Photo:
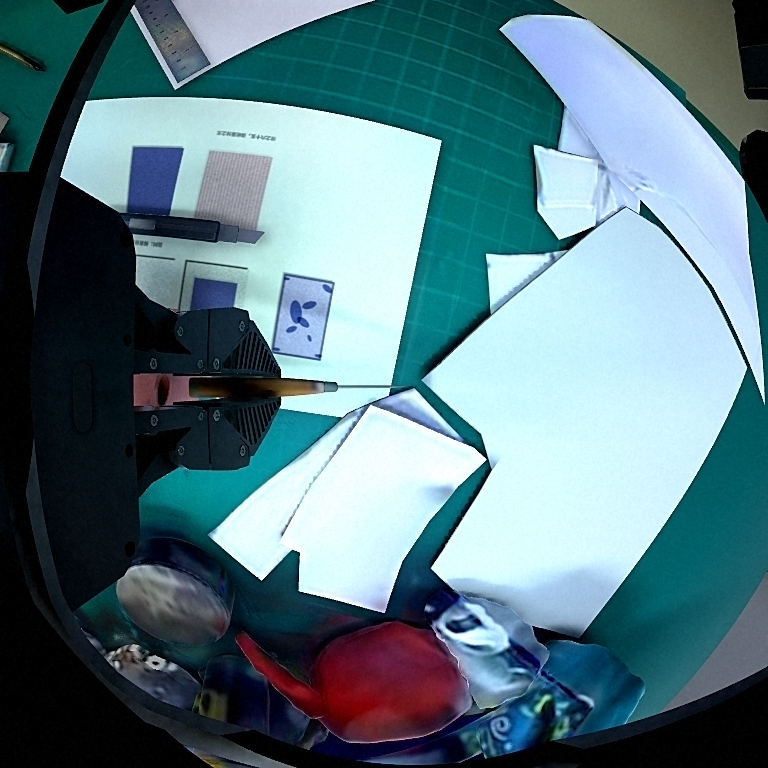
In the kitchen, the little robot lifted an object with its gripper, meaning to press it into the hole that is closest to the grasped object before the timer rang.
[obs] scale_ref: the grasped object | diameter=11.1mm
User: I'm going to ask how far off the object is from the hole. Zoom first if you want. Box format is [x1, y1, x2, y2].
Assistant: [110, 310, 270, 470]
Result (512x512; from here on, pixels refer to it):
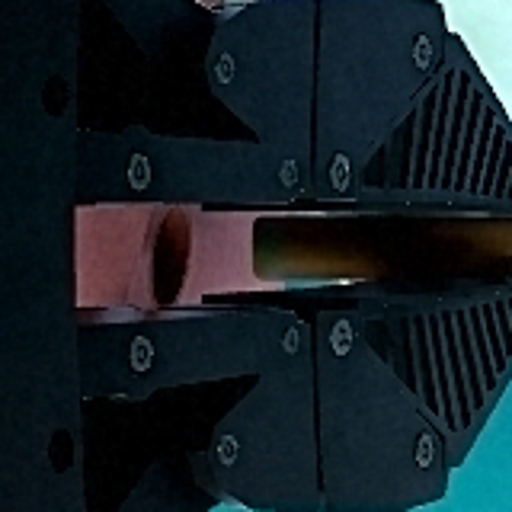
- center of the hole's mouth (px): (171, 257)
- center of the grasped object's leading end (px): (252, 248)
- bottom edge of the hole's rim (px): (164, 309)
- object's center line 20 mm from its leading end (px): (366, 248)
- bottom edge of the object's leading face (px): (252, 281)
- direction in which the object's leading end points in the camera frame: [-0.90, 0.00, -0.43]
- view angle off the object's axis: 87°
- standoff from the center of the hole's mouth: 9.4 mm
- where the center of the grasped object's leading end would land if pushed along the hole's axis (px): (201, 241)
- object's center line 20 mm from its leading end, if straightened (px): (363, 265)
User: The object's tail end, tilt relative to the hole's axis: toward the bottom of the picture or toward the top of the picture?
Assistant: up
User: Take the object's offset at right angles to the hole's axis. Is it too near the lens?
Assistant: No
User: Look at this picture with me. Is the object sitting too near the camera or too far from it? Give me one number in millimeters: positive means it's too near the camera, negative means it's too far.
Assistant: -15.0 mm
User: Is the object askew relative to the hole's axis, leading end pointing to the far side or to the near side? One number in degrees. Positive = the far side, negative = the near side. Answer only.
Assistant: -13
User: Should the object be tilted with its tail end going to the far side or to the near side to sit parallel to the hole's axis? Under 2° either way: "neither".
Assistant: near side
